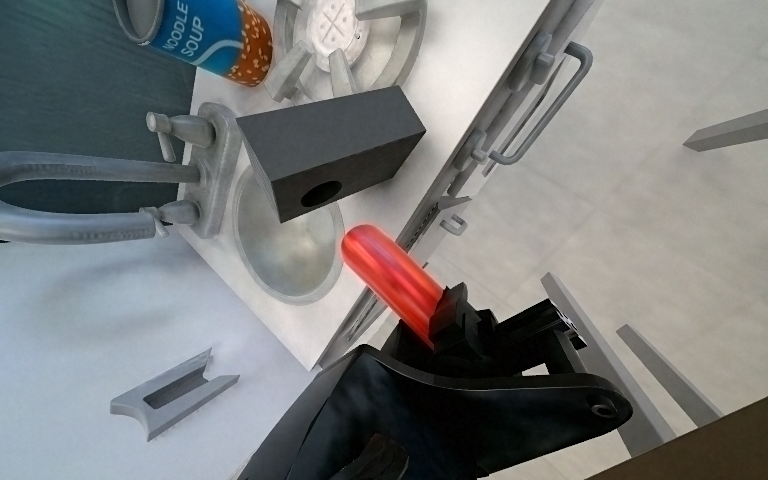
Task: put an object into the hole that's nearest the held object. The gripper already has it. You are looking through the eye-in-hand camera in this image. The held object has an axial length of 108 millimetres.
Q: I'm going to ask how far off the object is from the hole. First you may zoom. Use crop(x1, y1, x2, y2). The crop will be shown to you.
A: crop(200, 100, 500, 400)
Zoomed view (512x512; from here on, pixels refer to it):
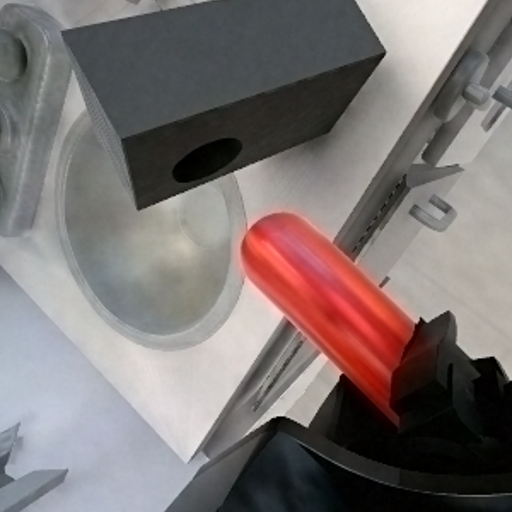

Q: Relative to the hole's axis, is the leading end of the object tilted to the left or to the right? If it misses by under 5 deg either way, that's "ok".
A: left

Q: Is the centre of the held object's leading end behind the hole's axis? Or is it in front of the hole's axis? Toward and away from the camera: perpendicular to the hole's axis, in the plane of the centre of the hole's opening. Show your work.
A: Leading end at (253, 225), hole at (207, 161)
Gap along the axis ≈ 29.3 mm
Pushed straight in, it lands at (206, 144)
Its miss has a component of 14.7 px toward the viewer
Scale that way ≈ 1.16 px/mm
Offset = 14.7 / 1.16 = 12.7 mm
So: in front
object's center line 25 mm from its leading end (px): (310, 282)
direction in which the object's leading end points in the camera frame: [-0.71, -0.70, 0.03]
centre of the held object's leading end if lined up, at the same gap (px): (249, 234)
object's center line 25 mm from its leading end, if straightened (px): (293, 296)
